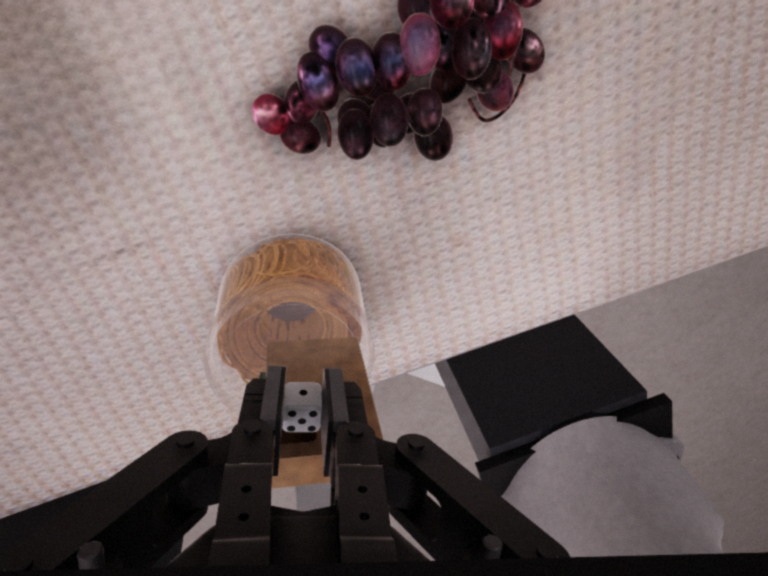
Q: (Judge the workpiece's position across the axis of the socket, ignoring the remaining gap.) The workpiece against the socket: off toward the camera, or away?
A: toward the camera

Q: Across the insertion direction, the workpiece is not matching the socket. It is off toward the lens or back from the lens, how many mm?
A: Toward the lens, 3 mm.

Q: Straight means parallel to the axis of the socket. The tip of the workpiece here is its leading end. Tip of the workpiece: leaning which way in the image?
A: Left

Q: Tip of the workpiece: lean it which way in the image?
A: Right

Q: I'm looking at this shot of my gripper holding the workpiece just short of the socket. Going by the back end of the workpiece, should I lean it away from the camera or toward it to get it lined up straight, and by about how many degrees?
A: Away from the camera, 4°

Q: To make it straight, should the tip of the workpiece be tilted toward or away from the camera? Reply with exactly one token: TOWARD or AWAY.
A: TOWARD

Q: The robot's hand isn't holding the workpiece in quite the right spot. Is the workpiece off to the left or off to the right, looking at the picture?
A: It's off to the right.

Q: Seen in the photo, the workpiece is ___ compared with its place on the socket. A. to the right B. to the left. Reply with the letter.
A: A
